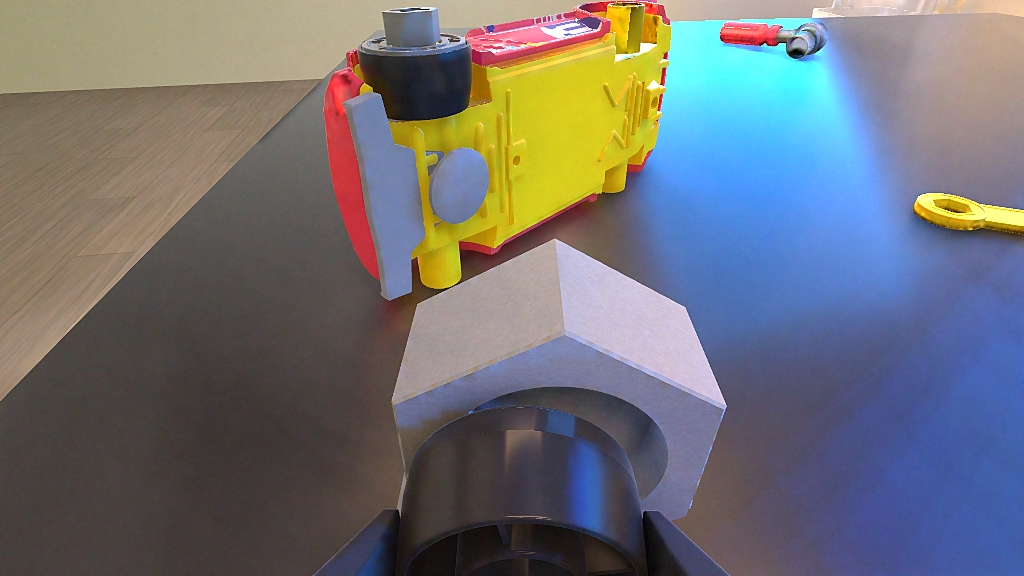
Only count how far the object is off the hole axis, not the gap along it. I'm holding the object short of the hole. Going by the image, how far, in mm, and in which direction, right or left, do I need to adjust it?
7 mm, right
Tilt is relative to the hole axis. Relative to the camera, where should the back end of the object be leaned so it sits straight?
Away from the camera
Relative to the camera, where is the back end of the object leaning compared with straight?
Toward the camera
